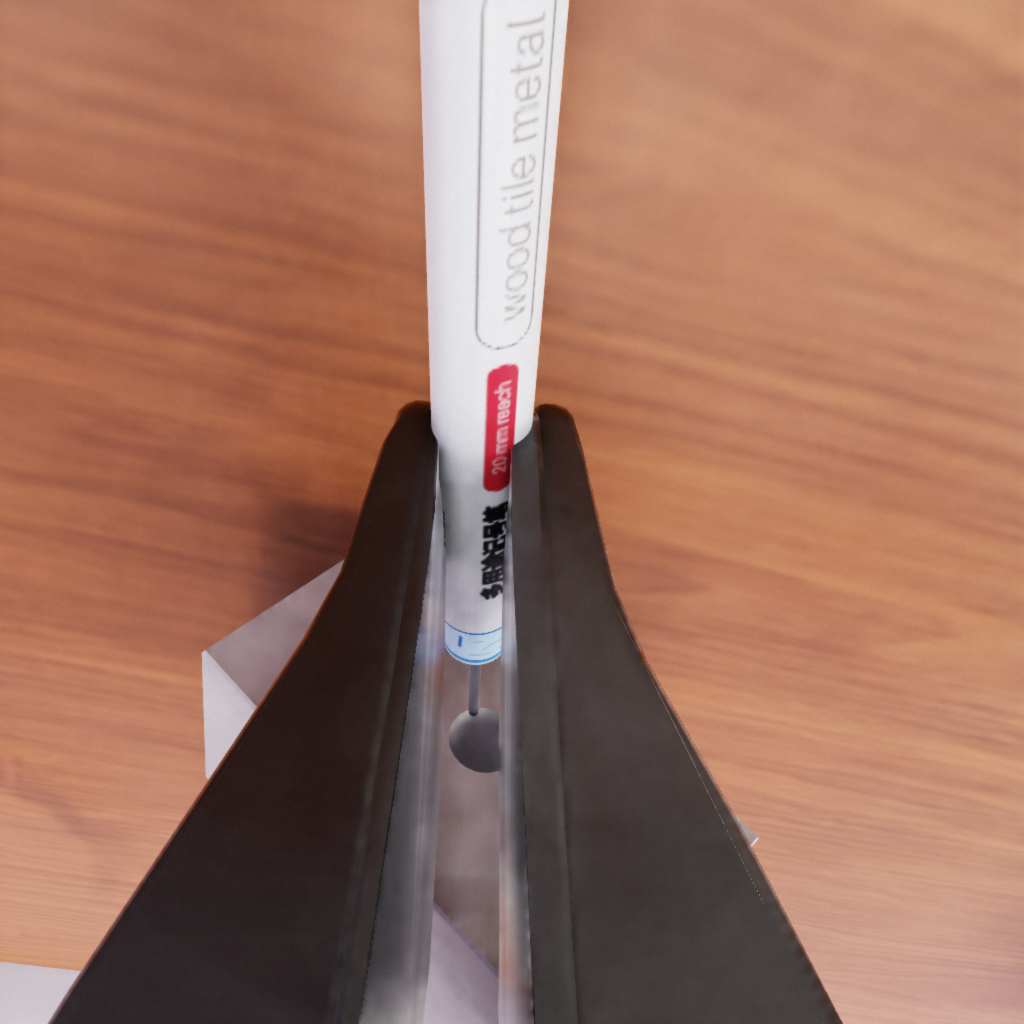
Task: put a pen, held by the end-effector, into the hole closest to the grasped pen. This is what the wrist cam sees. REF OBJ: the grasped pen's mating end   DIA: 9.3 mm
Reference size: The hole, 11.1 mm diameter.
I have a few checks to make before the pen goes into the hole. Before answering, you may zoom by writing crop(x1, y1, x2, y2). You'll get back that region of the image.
crop(360, 590, 580, 810)
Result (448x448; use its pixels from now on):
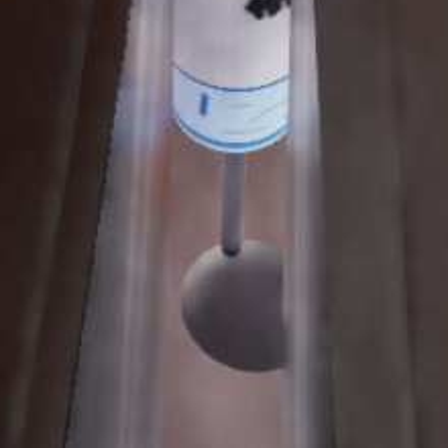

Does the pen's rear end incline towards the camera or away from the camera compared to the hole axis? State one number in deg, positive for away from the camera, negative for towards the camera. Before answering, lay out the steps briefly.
Leading end at (231, 252)
30 mm back along its center line: (237, 44)
If it were straight, that would be at (310, 43)
The difference has a component of 24.7 px towards the camera
At about 12.46 px/mm, that's 24.7 / 12.46 = 2.0 mm
Its rear end leans asin(2.0 / 30) = 4° that way, so its leading end points away from the camera
=> -4

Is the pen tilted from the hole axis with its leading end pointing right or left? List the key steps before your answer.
Leading end at (231, 252)
30 mm back along its center line: (237, 44)
If it were straight, that would be at (310, 43)
The difference has a component of 67.8 px left
At about 15.05 px/mm, that's 67.8 / 15.05 = 4.5 mm
Its rear end leans asin(4.5 / 30) = 9° that way, so its leading end points right
=> Right

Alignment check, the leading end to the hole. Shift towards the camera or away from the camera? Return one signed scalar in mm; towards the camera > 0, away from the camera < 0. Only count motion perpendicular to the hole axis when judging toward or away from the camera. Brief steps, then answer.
Leading end at (231, 252), hole at (251, 304)
Gap along the axis ≈ 2.7 mm
Pushed straight in, it lands at (225, 268)
Its miss has a component of 23.6 px away from the camera
Scale that way ≈ 11.54 px/mm
Offset = 23.6 / 11.54 = 2.0 mm
=> 2.0
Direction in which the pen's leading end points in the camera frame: [-0.04, 0.61, 0.79]
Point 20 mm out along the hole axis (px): (303, 178)
